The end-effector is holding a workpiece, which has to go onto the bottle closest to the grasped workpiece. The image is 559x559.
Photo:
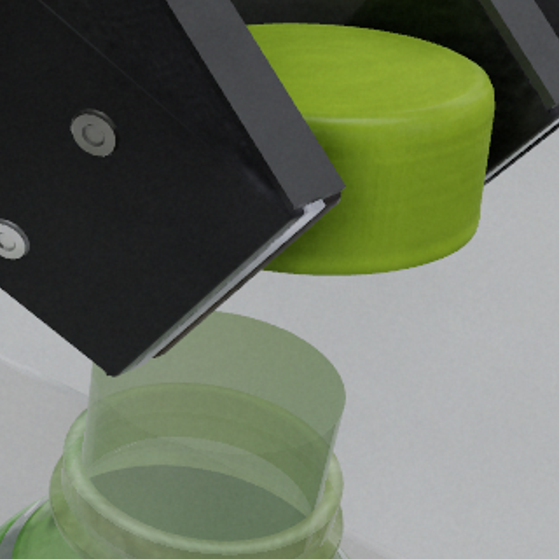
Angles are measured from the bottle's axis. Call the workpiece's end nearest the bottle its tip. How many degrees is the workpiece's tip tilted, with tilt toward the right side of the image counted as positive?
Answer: 6.2°
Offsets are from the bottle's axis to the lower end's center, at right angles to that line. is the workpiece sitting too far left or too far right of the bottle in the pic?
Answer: too far right
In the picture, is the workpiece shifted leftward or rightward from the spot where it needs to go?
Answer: It's shifted rightward.
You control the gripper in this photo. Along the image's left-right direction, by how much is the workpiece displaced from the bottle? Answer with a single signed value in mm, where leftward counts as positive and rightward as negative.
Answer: -4.9 mm
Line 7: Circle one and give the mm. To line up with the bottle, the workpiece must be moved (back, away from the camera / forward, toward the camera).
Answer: Back, away from the camera, 3.5 mm
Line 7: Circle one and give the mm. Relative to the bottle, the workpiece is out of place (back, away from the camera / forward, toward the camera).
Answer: Forward, toward the camera, 3.5 mm
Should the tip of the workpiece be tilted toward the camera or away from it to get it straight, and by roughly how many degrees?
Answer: Away from the camera, 4.7°
